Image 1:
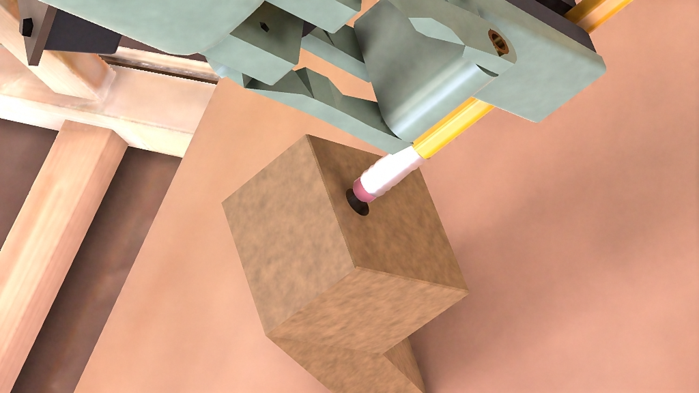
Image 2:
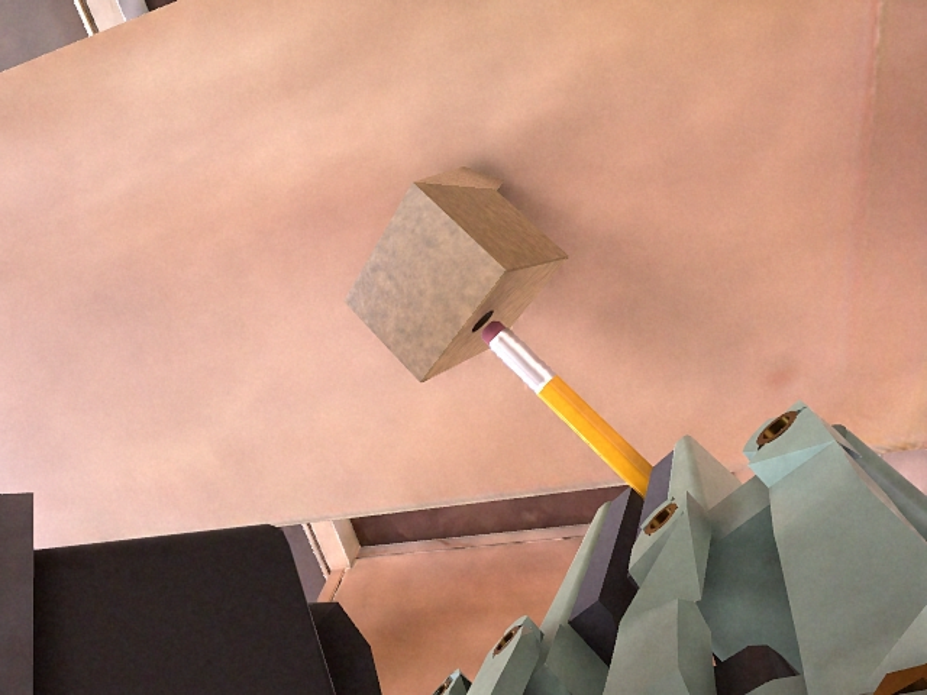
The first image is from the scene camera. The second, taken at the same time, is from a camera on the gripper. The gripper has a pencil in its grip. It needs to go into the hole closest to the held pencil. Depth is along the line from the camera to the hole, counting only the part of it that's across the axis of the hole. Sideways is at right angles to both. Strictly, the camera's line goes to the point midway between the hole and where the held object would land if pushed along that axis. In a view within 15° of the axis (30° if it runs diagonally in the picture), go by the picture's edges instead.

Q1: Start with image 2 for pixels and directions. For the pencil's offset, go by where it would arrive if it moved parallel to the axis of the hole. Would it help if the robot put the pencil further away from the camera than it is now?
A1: Yes

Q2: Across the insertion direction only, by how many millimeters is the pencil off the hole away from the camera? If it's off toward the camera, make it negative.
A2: -1.7 mm
